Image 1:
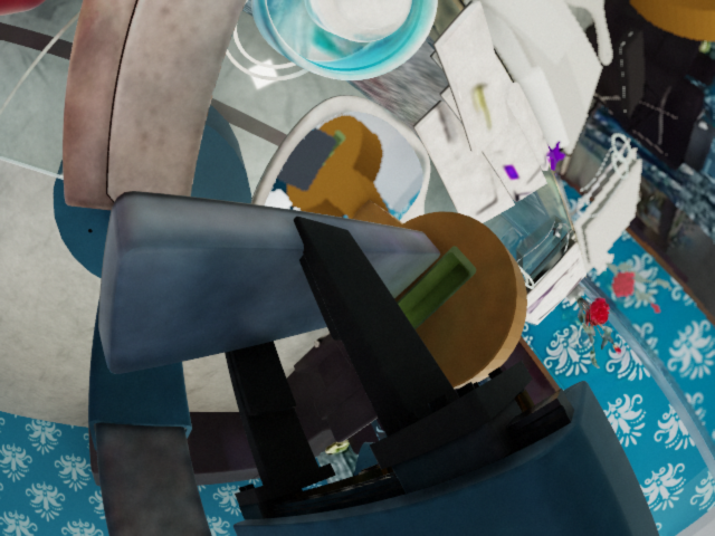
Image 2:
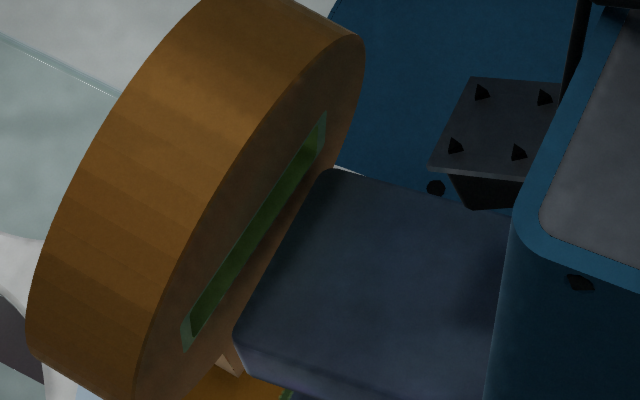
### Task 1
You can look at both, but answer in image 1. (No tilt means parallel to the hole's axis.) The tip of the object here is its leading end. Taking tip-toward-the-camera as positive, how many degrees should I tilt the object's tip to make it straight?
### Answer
12.5 degrees
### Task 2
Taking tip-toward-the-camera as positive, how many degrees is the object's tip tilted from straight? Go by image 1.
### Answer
-12.5 degrees
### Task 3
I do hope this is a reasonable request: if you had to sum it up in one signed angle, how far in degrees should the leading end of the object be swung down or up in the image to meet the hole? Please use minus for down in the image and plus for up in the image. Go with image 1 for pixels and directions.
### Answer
-13.7°
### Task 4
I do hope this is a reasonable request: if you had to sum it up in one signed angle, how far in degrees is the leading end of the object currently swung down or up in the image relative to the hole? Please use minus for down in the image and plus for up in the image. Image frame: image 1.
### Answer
+13.7°
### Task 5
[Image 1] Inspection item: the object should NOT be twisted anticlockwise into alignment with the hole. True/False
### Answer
False
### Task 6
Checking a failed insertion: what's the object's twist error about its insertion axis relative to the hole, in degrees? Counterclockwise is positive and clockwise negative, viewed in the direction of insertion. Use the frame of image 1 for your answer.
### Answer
-4.7°
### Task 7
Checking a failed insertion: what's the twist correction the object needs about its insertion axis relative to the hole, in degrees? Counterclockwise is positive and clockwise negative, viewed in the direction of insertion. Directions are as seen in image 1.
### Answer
4.7°
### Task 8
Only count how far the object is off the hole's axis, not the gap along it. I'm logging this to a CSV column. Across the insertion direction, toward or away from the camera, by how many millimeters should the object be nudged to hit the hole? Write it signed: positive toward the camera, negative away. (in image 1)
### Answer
19.7
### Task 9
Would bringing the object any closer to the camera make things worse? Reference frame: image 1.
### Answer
No
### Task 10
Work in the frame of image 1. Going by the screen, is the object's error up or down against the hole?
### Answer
The error is up on the screen.
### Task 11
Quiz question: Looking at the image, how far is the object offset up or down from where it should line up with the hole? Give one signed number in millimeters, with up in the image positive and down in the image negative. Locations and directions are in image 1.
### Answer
+8.2 mm
